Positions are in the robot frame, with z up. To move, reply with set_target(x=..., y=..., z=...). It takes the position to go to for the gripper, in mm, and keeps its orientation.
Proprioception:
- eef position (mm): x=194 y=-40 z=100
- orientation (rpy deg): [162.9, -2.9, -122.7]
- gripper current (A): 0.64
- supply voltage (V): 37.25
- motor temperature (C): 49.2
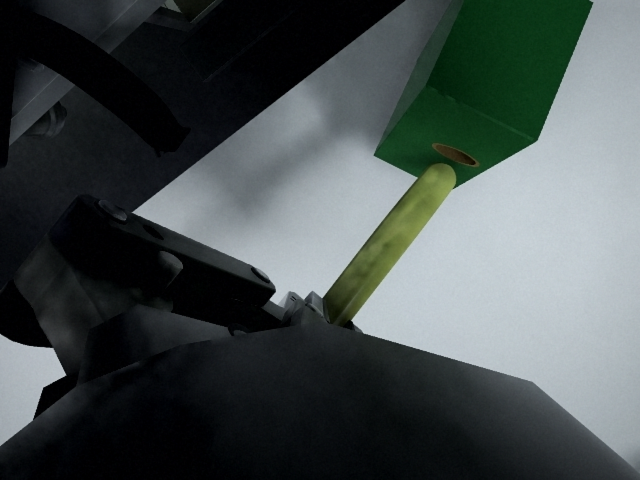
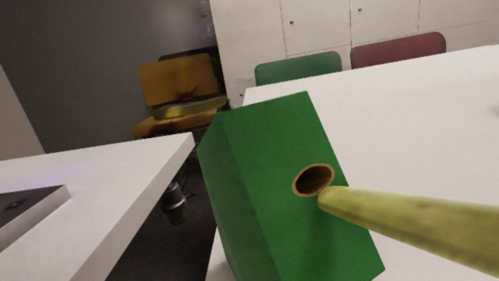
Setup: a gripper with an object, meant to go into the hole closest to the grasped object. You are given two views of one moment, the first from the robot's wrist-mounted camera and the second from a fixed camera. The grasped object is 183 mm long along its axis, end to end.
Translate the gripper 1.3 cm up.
set_target(x=194, y=-40, z=113)
